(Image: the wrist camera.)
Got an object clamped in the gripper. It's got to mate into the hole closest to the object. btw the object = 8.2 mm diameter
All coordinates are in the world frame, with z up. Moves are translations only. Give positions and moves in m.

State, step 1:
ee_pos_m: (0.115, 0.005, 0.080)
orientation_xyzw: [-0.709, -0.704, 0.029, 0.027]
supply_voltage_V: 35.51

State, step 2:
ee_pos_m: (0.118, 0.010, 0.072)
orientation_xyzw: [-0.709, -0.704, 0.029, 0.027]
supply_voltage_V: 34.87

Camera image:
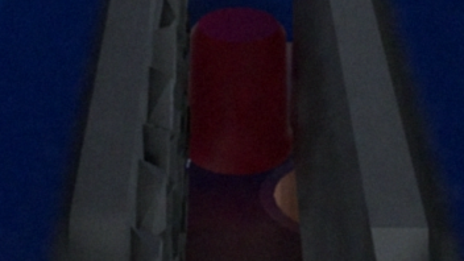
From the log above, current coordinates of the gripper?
(0.118, 0.010, 0.072)
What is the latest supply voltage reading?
34.87 V
